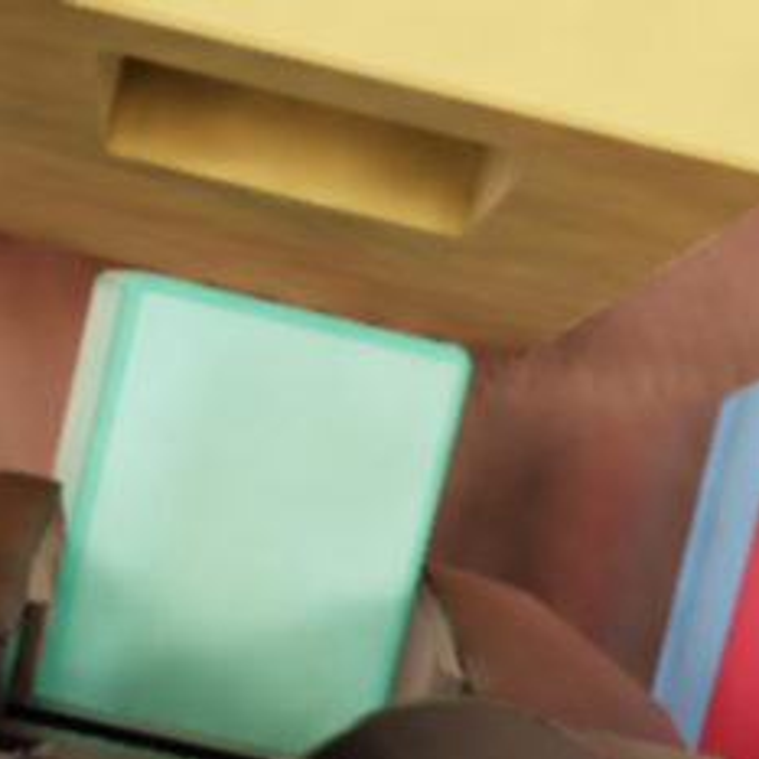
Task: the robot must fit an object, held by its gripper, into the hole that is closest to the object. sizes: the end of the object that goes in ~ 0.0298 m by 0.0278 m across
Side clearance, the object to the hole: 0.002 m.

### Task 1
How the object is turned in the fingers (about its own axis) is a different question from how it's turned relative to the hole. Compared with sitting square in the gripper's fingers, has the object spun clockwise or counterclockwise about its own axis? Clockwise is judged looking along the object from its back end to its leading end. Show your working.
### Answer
Across its leading end, its midline runs from [111, 265] to [435, 343]
Square in the fingers, that would run from [110, 265] to [439, 343]
So it's rolled about 8° clockwise
Answer: clockwise
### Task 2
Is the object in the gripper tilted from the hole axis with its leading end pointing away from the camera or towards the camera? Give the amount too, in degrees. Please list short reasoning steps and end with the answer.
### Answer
If it were straight, the object would be seen about 80° from end-on
It's seen about 89° from end-on
Its back end leans 89 - 80 = 9° away from the camera, so its leading end points towards the camera
Answer: towards, 9°
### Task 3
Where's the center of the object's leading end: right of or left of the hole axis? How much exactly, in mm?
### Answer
right, 1.1 mm
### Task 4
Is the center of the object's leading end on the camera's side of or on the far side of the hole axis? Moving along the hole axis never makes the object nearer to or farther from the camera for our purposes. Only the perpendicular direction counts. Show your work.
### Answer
Leading end at [275, 304], hole at [298, 153]
Gap along the axis ≈ 10.5 mm
Pushed straight in, it lands at [303, 188]
Its miss has a component of 32.8 px away from the camera
Scale that way ≈ 2.88 px/mm
Offset = 32.8 / 2.88 = 11.4 mm
Answer: far side
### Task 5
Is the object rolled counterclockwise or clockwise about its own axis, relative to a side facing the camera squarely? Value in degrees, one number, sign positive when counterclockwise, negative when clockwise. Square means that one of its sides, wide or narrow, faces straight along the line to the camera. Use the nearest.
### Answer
-11
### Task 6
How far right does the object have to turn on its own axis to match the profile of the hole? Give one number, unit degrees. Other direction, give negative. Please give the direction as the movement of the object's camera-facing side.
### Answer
-8
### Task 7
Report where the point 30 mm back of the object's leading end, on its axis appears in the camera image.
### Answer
[196, 634]
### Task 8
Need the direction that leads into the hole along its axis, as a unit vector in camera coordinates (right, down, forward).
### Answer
[0.23, -0.97, -0.02]
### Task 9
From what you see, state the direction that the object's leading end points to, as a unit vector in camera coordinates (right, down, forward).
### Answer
[0.23, -0.96, -0.17]
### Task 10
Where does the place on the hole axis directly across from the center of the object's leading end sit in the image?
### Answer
[268, 278]
